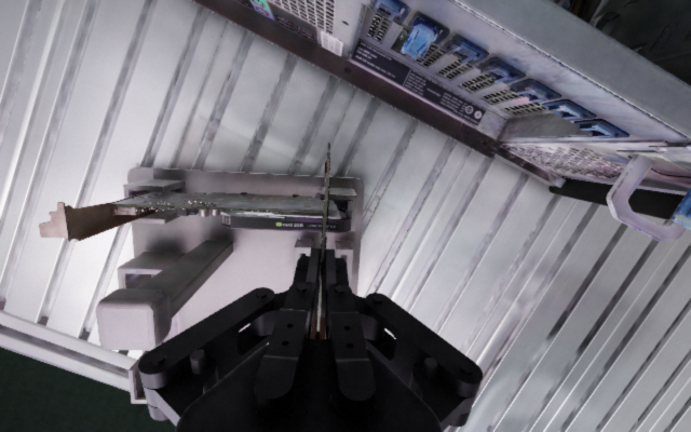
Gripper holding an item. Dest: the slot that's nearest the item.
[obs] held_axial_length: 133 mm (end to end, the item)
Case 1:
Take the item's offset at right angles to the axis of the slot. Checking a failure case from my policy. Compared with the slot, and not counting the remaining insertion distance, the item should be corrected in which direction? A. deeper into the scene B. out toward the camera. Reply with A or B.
A
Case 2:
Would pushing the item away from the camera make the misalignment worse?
No
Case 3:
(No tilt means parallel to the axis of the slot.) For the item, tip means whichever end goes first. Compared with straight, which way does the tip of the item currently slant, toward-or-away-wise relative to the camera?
Away from the camera
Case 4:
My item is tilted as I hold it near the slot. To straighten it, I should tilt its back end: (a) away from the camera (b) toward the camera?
a
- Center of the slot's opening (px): [317, 328]
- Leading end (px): [318, 312]
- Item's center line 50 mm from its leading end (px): [321, 268]
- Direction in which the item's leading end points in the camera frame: [-0.09, 0.77, 0.63]
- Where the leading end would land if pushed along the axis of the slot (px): [317, 334]
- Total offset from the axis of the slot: 6.0 mm
